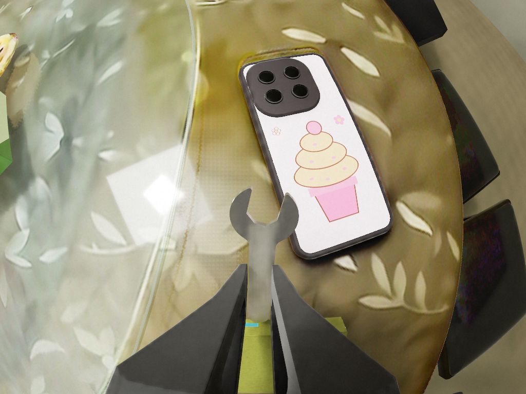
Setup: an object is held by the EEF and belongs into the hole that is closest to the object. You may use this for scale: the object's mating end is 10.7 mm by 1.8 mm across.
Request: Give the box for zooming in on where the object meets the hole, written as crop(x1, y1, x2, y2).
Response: crop(210, 240, 320, 350)
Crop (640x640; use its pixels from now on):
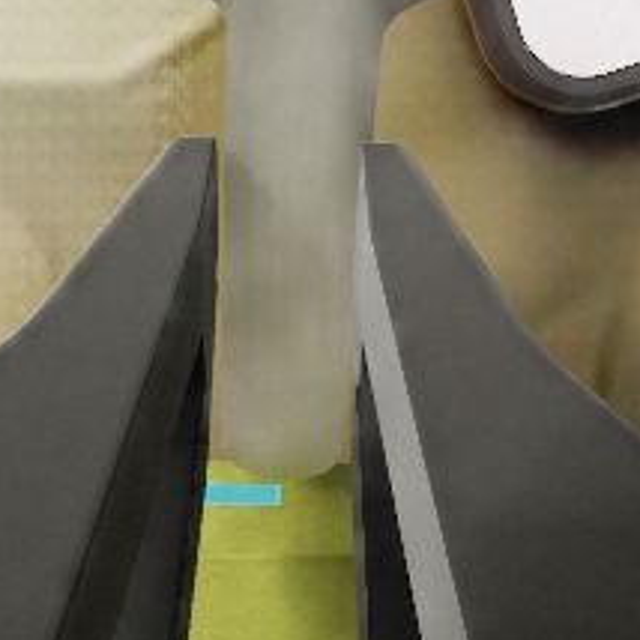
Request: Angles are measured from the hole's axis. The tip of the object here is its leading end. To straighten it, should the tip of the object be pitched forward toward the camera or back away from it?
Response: The tip should be pitched forward toward the camera.
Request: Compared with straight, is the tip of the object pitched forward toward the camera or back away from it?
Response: The tip is pitched back away from the camera.
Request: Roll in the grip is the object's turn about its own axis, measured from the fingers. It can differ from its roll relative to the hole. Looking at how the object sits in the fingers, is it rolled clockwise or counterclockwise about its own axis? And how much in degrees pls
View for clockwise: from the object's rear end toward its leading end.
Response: clockwise, 2.6°
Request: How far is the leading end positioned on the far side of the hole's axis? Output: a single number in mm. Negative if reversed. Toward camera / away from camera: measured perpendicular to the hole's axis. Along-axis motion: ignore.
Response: -3.2
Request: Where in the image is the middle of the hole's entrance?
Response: (212, 493)
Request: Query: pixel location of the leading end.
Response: (280, 472)
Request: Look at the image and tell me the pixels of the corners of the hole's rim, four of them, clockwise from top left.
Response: (152, 482), (274, 486), (274, 503), (150, 500)
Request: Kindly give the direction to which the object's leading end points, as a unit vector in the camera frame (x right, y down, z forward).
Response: [-0.04, 0.87, 0.48]
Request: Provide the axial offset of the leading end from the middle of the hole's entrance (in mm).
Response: 5.6 mm
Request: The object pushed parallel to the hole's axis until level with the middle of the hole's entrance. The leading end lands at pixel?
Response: (279, 516)
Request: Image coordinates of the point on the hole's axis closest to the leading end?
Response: (212, 449)
